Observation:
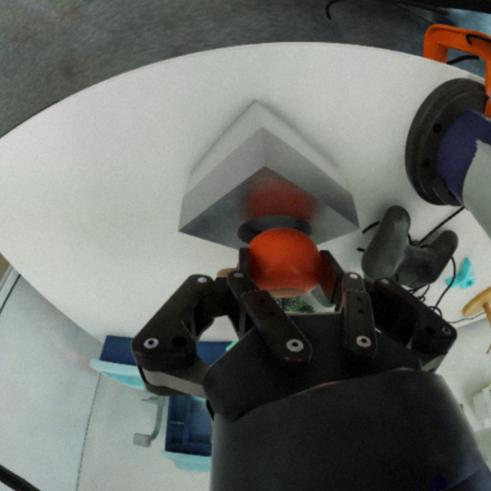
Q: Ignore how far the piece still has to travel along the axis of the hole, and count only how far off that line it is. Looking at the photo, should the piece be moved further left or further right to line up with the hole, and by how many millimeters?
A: Further left, 4.7 mm
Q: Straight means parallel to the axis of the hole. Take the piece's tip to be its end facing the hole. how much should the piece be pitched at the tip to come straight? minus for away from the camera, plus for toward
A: +2°
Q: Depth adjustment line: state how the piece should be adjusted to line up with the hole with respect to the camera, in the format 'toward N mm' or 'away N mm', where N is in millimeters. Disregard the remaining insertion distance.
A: toward 4.0 mm
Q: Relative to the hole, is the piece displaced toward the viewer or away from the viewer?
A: Away from the viewer
